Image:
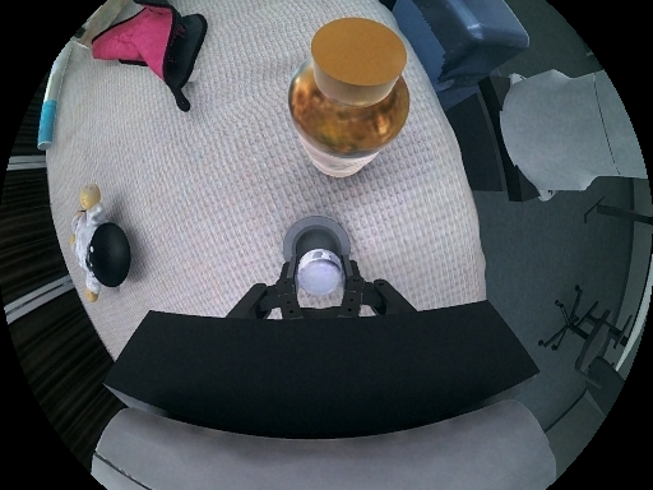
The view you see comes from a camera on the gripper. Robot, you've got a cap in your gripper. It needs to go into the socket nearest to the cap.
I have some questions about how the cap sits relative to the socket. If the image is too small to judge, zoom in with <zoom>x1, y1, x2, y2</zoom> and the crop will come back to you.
<zoom>280, 200, 410, 330</zoom>
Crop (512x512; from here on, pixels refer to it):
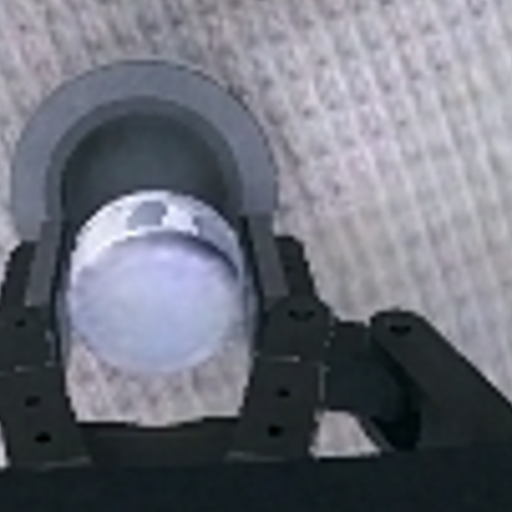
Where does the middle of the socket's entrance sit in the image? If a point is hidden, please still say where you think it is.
[142, 194]
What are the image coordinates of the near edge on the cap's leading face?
[163, 191]
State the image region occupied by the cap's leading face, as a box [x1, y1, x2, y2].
[72, 191, 242, 335]
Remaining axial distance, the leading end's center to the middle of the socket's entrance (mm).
Unclear when looking along the axis: probably 11 to 35 mm. A look from the side would settle it.
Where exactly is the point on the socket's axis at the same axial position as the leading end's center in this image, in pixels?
[140, 214]
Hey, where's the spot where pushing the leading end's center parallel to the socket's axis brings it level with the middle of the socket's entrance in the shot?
[158, 242]
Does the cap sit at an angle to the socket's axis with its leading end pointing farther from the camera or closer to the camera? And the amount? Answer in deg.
closer, 13°
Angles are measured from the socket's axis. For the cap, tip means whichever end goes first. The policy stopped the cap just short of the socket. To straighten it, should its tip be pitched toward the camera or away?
Its tip should be pitched away from the camera.
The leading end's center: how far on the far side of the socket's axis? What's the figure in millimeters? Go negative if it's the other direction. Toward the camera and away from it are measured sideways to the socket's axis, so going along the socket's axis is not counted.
12.5
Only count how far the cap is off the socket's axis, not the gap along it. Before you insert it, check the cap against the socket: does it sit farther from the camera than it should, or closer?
Farther
